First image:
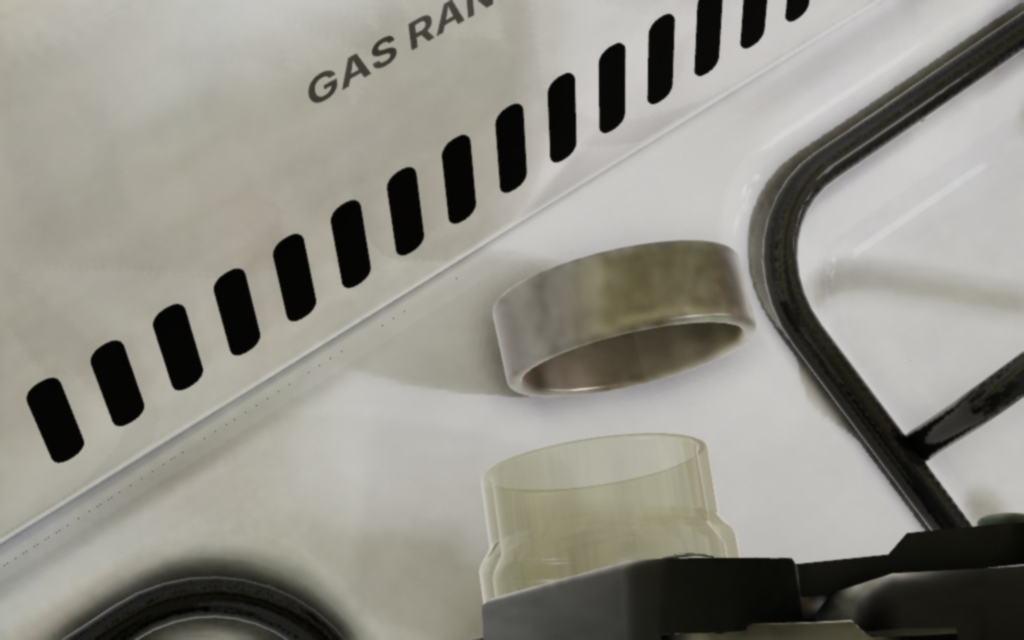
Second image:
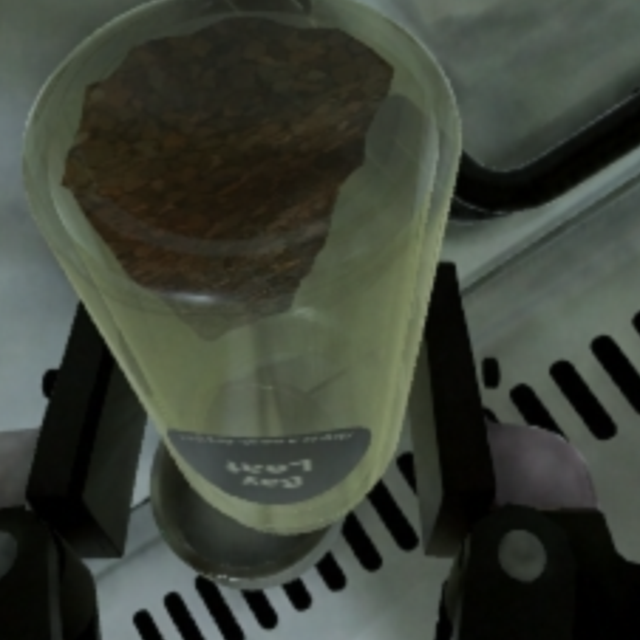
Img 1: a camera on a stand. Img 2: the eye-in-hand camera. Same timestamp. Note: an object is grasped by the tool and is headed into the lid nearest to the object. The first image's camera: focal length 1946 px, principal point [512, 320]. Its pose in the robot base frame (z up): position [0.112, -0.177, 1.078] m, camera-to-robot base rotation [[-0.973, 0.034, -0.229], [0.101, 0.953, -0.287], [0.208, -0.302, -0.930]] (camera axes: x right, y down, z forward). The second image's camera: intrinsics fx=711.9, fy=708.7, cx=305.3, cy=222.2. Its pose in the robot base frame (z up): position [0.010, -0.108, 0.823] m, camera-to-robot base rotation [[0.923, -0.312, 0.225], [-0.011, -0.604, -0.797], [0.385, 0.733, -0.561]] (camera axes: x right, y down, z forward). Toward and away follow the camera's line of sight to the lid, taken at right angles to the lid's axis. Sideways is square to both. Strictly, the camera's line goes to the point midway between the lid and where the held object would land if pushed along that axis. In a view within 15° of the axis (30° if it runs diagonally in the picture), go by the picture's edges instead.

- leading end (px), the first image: [594, 463]
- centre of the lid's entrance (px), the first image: [632, 360]
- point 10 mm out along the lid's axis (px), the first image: [645, 416]
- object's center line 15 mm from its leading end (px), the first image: [607, 552]
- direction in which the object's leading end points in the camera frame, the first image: [-0.14, -0.95, 0.29]
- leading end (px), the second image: [289, 433]
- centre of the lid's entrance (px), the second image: [246, 470]
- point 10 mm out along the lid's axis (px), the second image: [237, 456]
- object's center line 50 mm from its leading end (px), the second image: [269, 312]
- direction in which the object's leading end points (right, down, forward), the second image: [0.04, 0.58, 0.81]
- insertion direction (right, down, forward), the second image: [0.12, 0.57, 0.81]
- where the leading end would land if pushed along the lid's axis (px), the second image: [299, 458]
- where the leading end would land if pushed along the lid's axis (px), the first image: [572, 365]

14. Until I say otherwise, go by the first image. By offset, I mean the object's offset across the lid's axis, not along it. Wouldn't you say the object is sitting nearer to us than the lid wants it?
Yes

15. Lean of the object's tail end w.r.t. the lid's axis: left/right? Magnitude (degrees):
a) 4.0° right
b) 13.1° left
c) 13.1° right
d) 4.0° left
d

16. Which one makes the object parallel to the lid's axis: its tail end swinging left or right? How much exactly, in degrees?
right, 4.0°

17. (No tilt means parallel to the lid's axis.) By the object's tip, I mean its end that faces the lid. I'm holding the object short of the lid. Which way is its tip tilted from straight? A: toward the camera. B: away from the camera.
B

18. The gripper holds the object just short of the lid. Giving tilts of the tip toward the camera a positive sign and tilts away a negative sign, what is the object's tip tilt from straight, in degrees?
-2.5°
